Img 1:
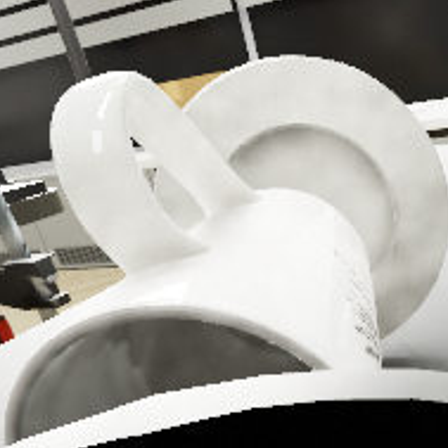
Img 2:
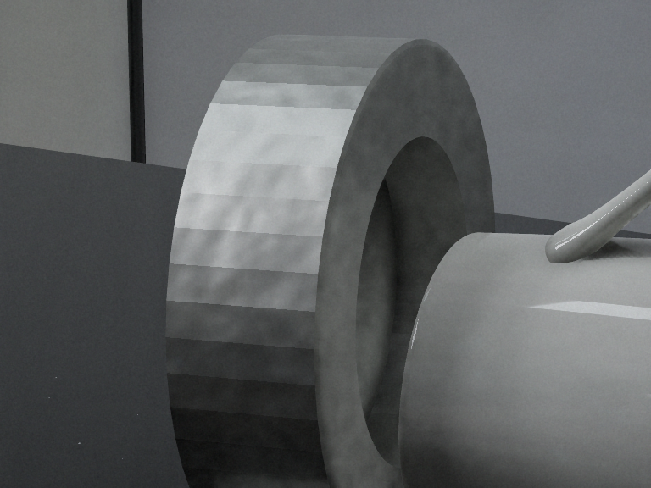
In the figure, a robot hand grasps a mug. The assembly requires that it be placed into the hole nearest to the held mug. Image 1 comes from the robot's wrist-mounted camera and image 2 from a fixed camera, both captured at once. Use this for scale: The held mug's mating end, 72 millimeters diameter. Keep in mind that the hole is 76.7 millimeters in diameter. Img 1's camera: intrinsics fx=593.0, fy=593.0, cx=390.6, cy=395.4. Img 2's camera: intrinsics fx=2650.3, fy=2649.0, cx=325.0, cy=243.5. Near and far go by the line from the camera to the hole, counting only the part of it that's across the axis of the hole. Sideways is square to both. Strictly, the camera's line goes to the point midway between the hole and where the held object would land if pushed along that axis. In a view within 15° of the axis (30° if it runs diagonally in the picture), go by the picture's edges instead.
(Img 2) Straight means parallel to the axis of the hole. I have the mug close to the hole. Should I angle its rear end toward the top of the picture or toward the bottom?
Top

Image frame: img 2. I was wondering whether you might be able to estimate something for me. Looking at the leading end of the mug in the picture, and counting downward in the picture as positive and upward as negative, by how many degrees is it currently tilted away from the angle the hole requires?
-4°

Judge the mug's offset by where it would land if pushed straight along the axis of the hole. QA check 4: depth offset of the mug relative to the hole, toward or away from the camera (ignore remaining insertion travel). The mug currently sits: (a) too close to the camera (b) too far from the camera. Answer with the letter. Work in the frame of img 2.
a

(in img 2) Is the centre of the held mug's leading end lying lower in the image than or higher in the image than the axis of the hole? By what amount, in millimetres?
17.5 mm lower

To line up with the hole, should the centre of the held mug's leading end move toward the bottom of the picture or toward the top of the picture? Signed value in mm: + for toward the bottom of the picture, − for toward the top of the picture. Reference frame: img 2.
-17.5

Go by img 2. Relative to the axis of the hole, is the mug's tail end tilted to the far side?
No

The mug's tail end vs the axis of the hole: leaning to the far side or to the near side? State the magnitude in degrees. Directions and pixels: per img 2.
2 degrees to the near side
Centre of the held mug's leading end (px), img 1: (285, 275)
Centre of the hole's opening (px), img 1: (304, 225)
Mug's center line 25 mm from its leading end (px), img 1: (275, 299)
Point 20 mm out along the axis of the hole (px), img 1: (299, 237)
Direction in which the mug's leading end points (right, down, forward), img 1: [0.00, -0.53, 0.85]
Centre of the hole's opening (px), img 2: (415, 302)
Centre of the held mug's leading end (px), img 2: (456, 382)
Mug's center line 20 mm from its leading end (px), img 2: (539, 394)
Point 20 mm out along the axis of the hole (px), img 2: (497, 308)
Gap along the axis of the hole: 13.4 mm
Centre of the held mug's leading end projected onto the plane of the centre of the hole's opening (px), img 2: (400, 377)
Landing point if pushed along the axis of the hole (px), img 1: (289, 265)
